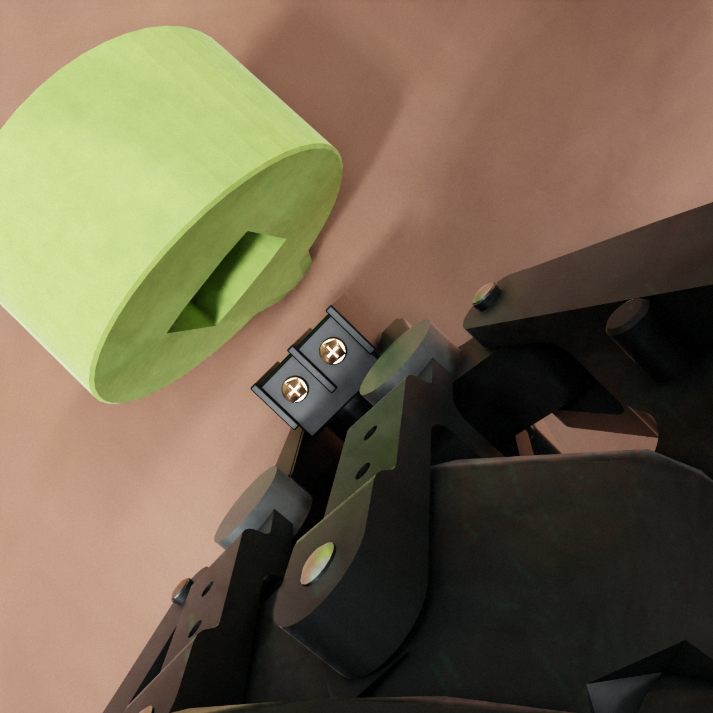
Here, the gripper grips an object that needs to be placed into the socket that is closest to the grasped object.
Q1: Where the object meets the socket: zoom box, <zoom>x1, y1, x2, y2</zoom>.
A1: <zoom>140, 150, 430, 440</zoom>
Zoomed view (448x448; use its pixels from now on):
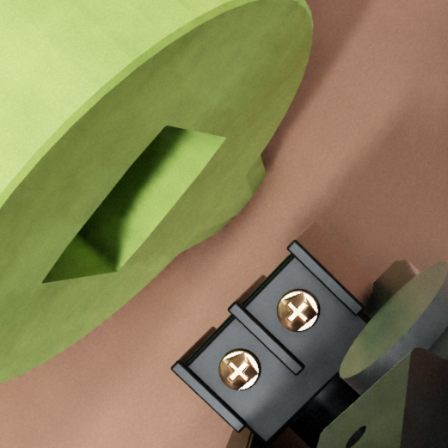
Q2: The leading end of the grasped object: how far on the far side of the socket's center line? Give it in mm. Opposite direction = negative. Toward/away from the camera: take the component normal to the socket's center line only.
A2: +5.2
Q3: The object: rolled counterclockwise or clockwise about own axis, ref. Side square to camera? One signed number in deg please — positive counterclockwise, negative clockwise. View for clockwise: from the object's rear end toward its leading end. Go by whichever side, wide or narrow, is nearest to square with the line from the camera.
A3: +15.4
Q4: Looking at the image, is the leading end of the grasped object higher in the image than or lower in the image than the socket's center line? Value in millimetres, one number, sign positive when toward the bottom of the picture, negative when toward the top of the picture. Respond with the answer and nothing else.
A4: -1.8
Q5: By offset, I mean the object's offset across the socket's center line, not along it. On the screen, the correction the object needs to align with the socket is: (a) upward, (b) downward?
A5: (b) downward
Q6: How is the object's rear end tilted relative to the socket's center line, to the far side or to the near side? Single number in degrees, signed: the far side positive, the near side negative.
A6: +9.1
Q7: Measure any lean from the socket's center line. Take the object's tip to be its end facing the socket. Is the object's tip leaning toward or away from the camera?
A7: It's leaning toward the camera.
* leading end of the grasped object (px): [245, 290]
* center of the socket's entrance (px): [139, 206]
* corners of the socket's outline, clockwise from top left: [163, 124], [228, 137], [120, 271], [37, 284]
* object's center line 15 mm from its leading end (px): [316, 358]
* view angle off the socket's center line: 72.6°
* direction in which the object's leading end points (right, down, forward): [-0.72, -0.69, -0.08]
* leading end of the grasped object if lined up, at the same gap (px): [233, 294]
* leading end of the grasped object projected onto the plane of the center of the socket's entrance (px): [154, 204]
